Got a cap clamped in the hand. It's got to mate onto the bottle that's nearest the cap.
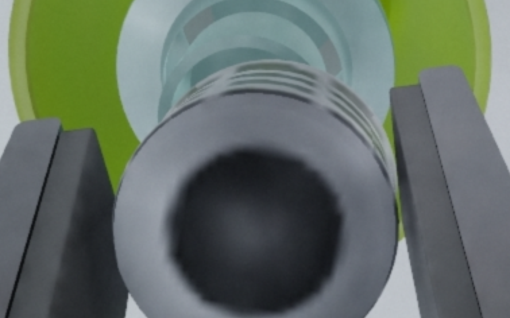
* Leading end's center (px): [272, 182]
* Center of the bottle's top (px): [244, 120]
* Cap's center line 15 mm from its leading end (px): [262, 212]
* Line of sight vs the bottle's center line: 14 degrees
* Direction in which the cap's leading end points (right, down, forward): [-0.06, -0.13, 0.99]
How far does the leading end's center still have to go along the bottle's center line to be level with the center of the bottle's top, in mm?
Hard to tell when looking along the axis: about 1 to 14 mm. A look from the side would settle it.
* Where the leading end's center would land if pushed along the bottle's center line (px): [274, 164]
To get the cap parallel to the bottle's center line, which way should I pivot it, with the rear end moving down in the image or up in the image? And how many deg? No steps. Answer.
6 degrees down
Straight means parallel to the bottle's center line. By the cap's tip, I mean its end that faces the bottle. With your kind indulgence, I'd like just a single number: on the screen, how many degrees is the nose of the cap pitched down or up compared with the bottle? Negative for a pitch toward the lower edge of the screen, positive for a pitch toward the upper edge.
-6°
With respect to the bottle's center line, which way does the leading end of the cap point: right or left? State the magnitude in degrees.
2 degrees right
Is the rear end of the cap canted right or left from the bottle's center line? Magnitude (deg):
2 degrees left
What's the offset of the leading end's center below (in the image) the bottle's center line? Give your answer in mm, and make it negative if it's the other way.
5.4
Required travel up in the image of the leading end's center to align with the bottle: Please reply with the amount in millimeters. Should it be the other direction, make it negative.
5.4
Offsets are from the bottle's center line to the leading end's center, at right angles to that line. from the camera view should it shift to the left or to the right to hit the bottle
to the left
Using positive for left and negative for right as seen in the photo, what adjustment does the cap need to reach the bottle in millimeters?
+3.3 mm
